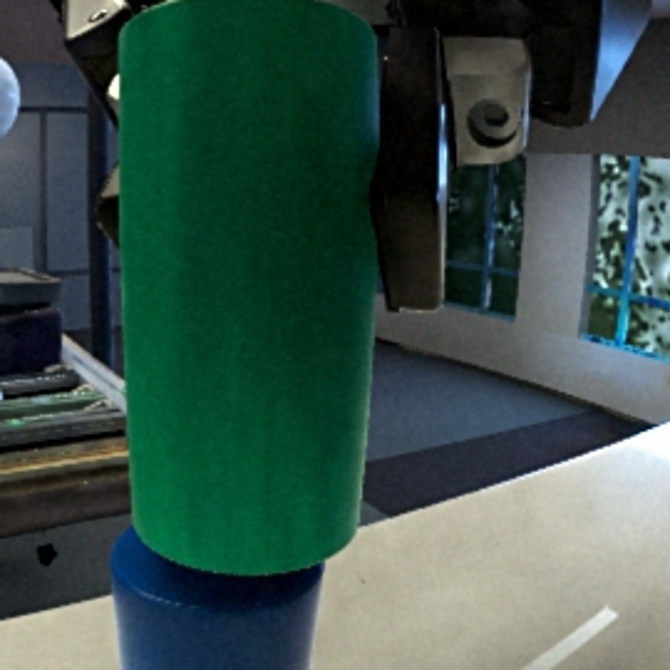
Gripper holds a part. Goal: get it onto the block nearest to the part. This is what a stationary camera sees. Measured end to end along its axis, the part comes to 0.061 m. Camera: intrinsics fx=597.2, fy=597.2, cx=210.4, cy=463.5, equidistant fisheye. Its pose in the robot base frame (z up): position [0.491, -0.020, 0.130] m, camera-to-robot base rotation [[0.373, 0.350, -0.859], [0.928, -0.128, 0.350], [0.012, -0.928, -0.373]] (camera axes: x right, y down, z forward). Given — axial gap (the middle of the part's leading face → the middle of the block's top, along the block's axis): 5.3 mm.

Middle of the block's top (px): (217, 548)
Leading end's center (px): (245, 518)
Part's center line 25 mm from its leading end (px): (248, 328)
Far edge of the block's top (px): (220, 502)
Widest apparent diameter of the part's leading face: 224 px
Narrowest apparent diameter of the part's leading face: 102 px
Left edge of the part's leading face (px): (134, 516)
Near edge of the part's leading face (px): (246, 577)
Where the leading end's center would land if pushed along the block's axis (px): (244, 552)
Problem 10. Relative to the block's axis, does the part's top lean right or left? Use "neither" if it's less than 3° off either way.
neither
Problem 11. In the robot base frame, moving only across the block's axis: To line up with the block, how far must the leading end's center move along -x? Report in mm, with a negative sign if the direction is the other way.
2
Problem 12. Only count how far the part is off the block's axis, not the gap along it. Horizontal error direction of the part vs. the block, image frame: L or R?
R
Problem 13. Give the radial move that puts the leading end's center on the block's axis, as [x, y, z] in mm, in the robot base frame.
[-2.3, -2.9, 0.0]
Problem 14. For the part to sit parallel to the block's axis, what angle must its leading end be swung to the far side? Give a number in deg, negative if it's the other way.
1
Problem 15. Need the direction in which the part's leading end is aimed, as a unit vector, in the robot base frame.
[0.02, 0.01, -1.00]
